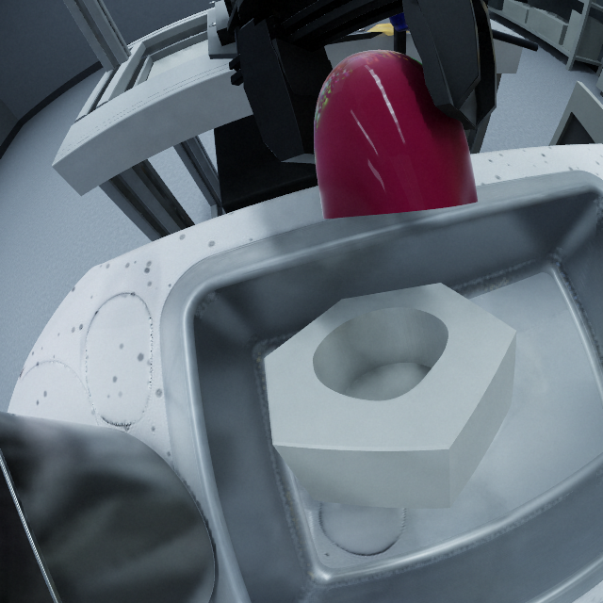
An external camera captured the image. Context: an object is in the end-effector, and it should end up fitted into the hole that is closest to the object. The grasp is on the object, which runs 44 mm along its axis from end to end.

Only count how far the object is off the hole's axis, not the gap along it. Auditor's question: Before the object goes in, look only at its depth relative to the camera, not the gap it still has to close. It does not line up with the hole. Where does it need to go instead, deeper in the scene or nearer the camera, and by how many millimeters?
Nearer the camera, 2.8 mm

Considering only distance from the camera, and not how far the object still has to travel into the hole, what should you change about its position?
Move it closer to the camera

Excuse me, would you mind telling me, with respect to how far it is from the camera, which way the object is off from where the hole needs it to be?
Too far from the camera

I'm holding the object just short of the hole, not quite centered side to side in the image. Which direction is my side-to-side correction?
Leftward.

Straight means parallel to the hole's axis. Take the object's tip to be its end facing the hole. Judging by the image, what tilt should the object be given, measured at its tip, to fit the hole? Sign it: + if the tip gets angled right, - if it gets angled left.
9°

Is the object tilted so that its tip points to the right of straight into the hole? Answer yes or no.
no

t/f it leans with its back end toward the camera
false

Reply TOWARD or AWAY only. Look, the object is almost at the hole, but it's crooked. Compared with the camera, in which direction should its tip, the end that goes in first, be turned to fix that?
AWAY

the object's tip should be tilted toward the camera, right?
no
